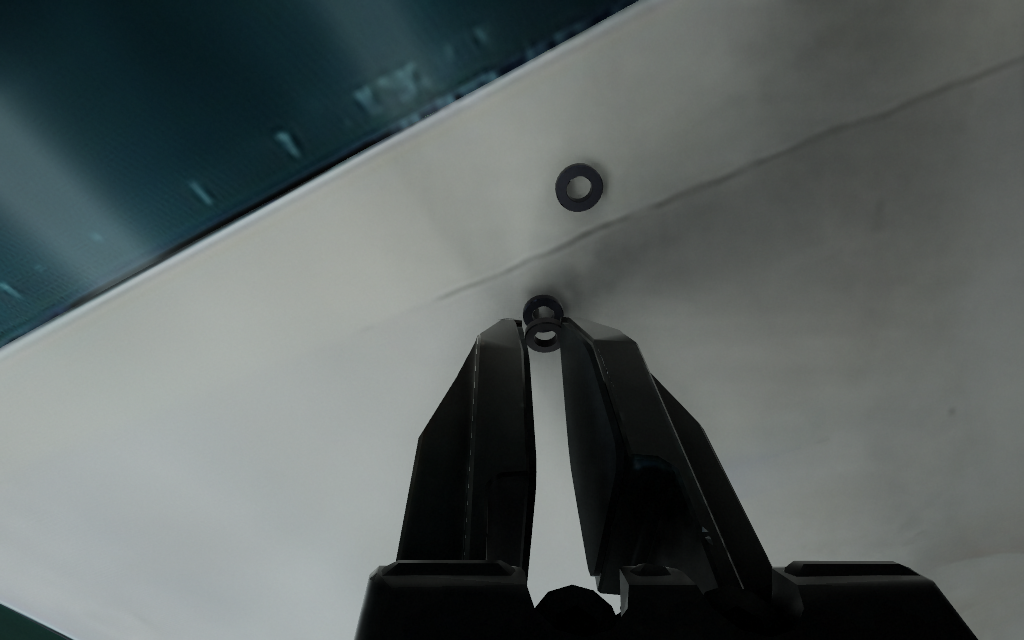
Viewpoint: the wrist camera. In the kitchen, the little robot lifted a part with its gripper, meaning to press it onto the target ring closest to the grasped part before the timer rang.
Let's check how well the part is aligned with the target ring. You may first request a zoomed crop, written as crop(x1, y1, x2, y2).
crop(490, 270, 590, 370)
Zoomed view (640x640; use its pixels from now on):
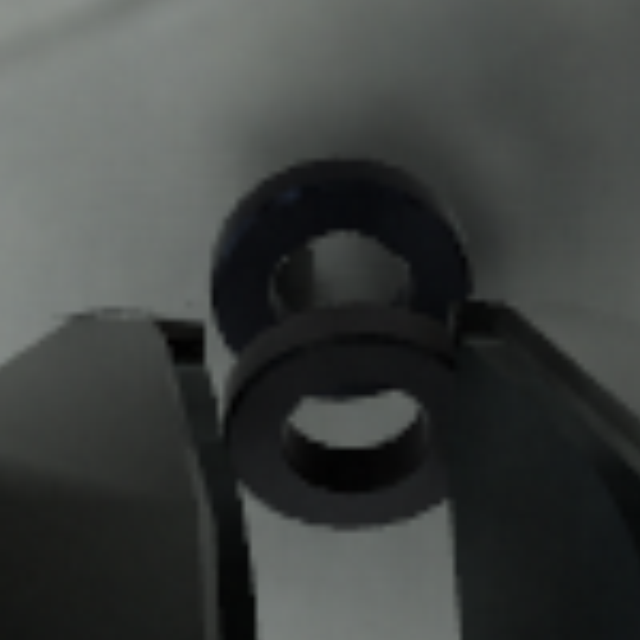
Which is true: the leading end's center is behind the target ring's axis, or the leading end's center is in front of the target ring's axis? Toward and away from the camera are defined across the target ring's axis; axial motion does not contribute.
Behind
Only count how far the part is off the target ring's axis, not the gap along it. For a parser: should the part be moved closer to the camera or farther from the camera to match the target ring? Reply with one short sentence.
It should be moved closer to the camera.
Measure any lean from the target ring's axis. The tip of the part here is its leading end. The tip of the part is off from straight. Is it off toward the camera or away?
toward
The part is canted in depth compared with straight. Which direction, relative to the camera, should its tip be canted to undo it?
Away from the camera
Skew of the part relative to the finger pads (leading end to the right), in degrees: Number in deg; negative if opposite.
0
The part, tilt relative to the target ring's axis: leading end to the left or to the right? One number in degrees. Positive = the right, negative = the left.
1
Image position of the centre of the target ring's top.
(341, 296)
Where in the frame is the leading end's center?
(353, 397)
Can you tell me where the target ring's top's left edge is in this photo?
(210, 310)
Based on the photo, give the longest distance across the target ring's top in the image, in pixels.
263 px
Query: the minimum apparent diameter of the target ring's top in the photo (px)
221 px
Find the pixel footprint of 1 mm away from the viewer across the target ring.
23.4
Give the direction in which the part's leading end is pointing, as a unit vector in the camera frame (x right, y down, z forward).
[-0.01, -0.66, 0.75]
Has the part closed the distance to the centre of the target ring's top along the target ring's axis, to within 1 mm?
No
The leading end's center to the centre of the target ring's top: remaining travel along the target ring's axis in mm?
3.5 mm
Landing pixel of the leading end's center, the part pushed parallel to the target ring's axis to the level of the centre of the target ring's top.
(347, 344)
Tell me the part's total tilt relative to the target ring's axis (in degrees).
9°
